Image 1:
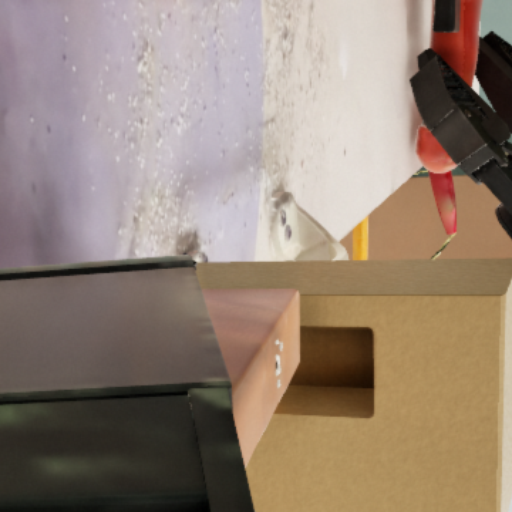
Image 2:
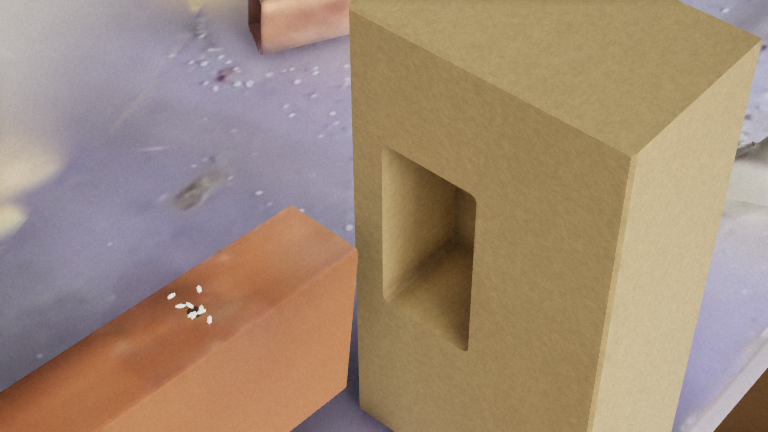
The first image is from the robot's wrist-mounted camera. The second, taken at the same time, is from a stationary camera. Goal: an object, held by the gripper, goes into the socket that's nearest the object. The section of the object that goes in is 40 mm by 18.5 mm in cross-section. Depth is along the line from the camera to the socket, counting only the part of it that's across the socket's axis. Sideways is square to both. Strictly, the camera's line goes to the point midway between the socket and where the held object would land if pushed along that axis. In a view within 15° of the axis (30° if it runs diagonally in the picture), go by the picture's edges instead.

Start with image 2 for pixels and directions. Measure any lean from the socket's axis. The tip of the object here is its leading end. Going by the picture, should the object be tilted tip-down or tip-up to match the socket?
tip-up
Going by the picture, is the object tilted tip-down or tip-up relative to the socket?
tip-down
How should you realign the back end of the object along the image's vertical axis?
Tilt it down
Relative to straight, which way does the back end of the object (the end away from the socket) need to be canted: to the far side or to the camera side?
Far side
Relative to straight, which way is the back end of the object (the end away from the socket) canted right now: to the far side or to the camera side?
Camera side
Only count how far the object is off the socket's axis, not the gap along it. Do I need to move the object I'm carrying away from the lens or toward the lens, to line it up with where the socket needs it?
I need to move it toward the lens.
